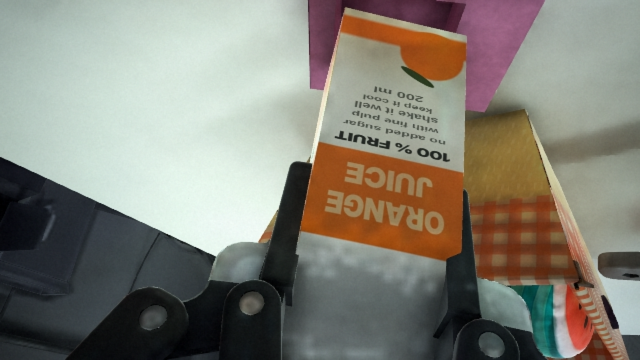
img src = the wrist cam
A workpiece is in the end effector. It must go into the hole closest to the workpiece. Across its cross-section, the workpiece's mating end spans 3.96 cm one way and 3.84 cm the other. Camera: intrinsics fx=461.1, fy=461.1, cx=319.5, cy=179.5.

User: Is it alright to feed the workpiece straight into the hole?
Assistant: No. Roll the workpiece 8° anticlockwise, as seen from its tail end. Then guide it straight in.
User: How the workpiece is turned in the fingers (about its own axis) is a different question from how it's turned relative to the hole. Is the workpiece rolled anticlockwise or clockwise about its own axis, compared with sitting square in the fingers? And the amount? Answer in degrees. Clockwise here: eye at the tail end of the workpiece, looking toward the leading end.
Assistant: 6° clockwise
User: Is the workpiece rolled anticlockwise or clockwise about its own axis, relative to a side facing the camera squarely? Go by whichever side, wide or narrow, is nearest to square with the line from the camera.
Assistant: clockwise
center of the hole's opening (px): (390, 44)
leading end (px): (388, 63)
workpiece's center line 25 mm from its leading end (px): (380, 124)
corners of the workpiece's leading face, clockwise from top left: (344, 6), (467, 35), (422, 109), (324, 86)
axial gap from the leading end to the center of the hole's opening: 9.2 mm
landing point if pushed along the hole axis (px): (390, 44)
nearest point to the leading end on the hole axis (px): (388, 64)
